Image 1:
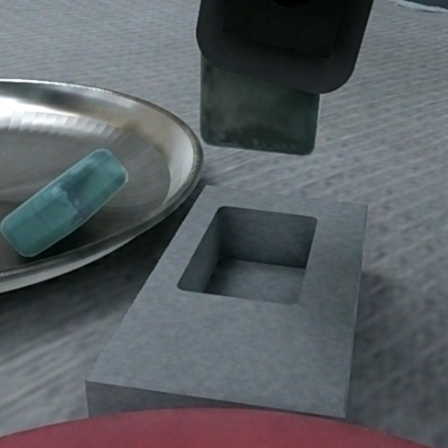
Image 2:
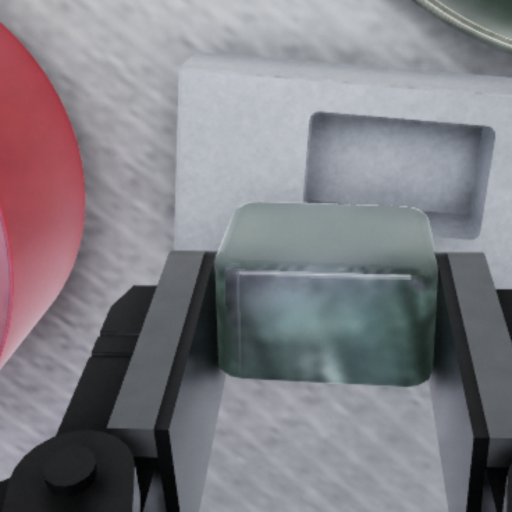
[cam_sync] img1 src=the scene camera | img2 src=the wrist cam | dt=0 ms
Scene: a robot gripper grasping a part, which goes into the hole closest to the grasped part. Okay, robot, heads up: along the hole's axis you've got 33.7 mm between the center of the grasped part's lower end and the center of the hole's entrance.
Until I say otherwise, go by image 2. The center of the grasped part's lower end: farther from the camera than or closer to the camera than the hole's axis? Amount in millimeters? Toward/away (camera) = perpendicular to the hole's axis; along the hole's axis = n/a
1.9 mm farther

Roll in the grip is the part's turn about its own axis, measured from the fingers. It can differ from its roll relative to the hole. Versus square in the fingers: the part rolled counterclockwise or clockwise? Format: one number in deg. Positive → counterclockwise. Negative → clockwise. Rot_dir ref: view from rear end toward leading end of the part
-1

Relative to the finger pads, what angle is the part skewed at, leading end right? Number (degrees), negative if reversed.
1

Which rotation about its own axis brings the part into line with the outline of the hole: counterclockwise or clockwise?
clockwise

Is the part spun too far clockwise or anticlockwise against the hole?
anticlockwise

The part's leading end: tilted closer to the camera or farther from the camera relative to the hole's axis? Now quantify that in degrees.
1 degree closer

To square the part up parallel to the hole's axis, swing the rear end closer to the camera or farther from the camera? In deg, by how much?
1 degree closer

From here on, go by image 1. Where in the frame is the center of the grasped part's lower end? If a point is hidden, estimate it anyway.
[266, 124]

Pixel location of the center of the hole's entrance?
[253, 249]

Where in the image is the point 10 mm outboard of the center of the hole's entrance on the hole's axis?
[255, 209]

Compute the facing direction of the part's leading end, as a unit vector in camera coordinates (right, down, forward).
[-0.09, 0.88, 0.47]

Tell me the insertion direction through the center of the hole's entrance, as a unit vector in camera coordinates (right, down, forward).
[-0.08, 0.88, 0.47]

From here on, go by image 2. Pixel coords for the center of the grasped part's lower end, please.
[329, 252]

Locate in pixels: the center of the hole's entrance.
[395, 176]

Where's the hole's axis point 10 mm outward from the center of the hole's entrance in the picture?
[398, 192]

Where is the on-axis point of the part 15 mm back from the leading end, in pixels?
[326, 294]

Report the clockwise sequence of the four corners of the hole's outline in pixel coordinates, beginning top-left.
[310, 110], [496, 126], [479, 240], [300, 223]

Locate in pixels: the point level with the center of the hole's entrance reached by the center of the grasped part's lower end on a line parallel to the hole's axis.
[334, 187]

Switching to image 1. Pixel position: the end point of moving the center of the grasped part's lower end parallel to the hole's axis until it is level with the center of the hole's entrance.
[259, 282]
